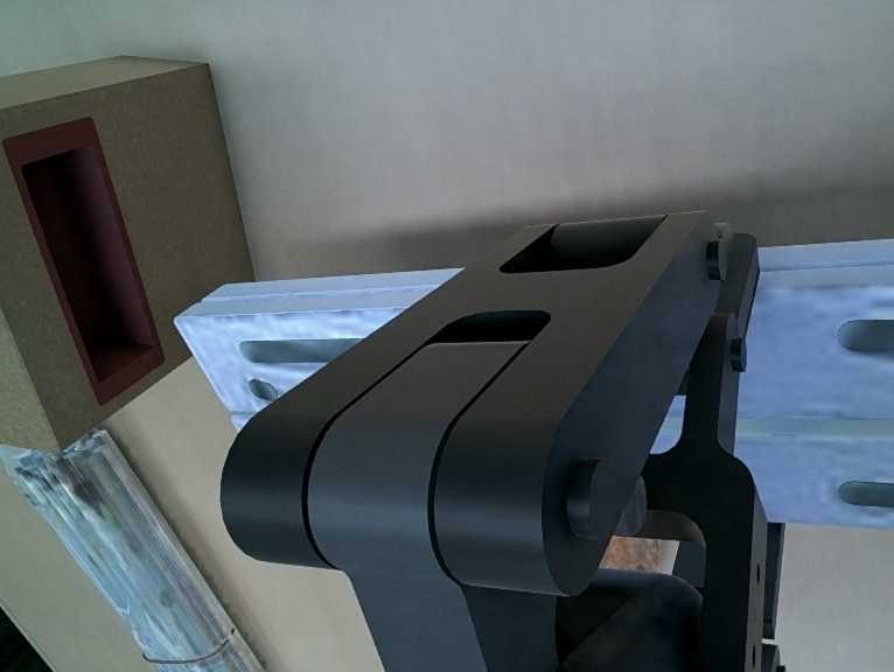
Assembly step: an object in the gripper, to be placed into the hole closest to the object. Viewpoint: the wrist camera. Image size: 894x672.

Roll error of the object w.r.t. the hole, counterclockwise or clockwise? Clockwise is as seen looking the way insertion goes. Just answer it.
counterclockwise
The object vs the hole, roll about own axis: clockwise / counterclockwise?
counterclockwise
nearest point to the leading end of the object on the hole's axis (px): (218, 285)
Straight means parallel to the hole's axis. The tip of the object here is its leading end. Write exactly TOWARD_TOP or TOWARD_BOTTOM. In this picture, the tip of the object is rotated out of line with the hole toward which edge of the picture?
TOWARD_BOTTOM
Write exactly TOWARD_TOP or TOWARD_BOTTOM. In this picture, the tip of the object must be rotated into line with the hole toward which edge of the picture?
TOWARD_TOP
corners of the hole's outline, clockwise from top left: (18, 166), (92, 143), (155, 346), (98, 384)
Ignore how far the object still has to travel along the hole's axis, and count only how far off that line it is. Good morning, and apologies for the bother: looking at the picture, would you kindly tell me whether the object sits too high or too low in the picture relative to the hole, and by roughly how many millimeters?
Too low, by 27.4 mm
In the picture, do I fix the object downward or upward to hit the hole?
Fix it upward in the picture.
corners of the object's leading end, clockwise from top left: (169, 319), (223, 283), (310, 447), (270, 490)
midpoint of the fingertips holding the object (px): (722, 391)
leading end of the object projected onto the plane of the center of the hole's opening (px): (134, 371)
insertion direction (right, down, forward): [-0.98, -0.14, 0.15]
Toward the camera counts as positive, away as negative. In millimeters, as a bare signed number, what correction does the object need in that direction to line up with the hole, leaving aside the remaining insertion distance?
21.0
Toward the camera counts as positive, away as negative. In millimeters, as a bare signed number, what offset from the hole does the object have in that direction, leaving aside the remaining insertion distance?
-21.0
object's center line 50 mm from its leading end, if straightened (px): (409, 417)
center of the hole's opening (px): (95, 267)
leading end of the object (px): (247, 390)
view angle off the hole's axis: 46 degrees
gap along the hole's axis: 37.1 mm
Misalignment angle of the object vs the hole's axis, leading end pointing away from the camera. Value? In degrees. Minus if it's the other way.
13
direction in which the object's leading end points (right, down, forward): [-0.94, 0.03, 0.35]
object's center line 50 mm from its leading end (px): (391, 390)
